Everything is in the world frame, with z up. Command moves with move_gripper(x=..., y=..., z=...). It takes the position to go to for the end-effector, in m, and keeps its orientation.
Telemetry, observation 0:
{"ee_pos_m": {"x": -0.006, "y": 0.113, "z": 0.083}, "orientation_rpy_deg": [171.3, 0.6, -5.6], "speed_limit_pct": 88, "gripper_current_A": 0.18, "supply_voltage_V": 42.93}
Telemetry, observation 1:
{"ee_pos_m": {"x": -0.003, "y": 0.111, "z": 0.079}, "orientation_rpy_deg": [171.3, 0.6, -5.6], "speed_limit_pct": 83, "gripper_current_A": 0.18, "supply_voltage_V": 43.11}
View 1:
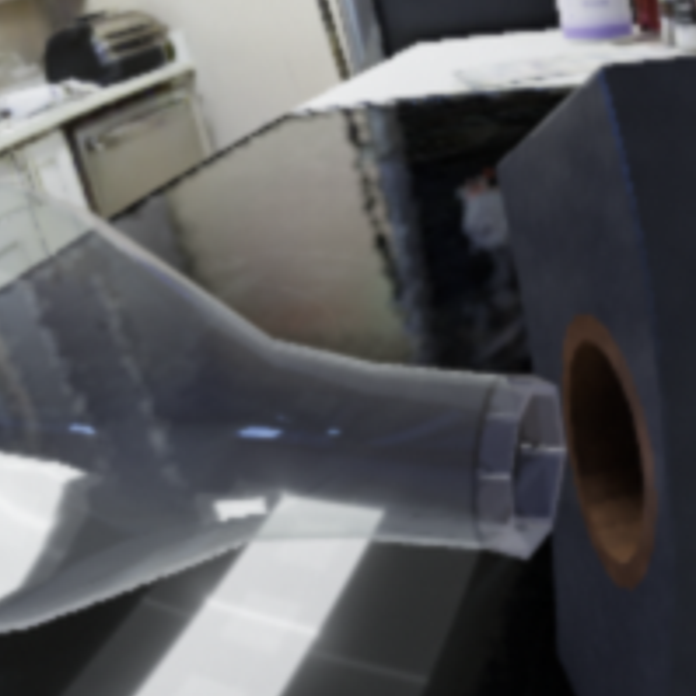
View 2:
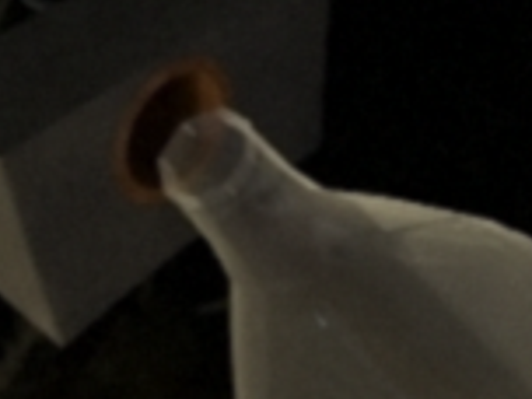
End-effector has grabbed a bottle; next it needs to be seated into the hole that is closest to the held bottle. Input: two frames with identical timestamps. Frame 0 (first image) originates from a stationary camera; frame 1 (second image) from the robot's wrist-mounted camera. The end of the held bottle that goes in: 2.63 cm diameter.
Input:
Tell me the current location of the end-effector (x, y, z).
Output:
{"x": -0.003, "y": 0.111, "z": 0.079}
